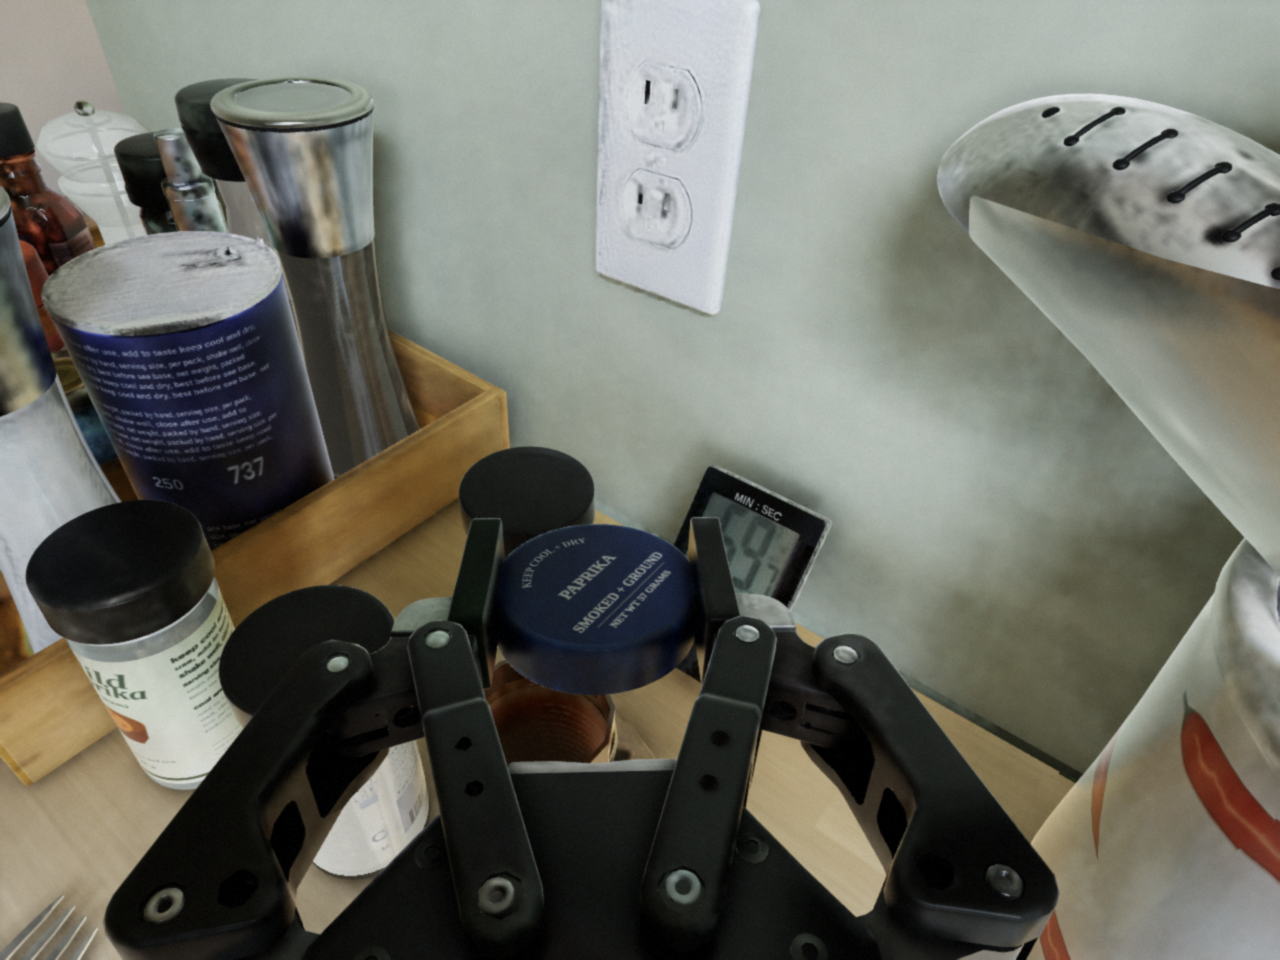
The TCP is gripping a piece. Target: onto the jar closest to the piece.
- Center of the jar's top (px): (538, 713)
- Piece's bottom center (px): (596, 622)
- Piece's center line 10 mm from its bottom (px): (595, 590)
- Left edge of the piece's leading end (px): (494, 626)
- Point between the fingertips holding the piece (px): (595, 543)
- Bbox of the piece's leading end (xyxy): [494, 562, 695, 695]
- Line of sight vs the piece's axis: 49 degrees
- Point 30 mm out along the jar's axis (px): (535, 647)
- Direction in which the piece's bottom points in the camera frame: [-0.02, 0.86, 0.51]
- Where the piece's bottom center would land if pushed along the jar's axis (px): (593, 719)
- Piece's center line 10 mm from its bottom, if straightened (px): (596, 595)
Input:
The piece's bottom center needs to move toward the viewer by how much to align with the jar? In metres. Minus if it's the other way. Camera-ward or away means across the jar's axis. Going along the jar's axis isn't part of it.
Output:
-0.0026
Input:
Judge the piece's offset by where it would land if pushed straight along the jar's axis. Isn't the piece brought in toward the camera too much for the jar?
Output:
Yes
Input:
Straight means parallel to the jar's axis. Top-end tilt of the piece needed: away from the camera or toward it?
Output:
The top end needs tilting 10° toward the camera.
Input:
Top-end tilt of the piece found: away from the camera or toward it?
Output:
The top end is tilted 10° away from the camera.
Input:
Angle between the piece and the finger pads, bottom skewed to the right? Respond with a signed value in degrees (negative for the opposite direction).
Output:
0
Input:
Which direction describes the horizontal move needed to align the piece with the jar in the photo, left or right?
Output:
Left
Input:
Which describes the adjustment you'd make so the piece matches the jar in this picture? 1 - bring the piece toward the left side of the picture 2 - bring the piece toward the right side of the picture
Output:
1
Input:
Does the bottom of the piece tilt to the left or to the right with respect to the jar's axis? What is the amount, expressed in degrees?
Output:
1 degree right
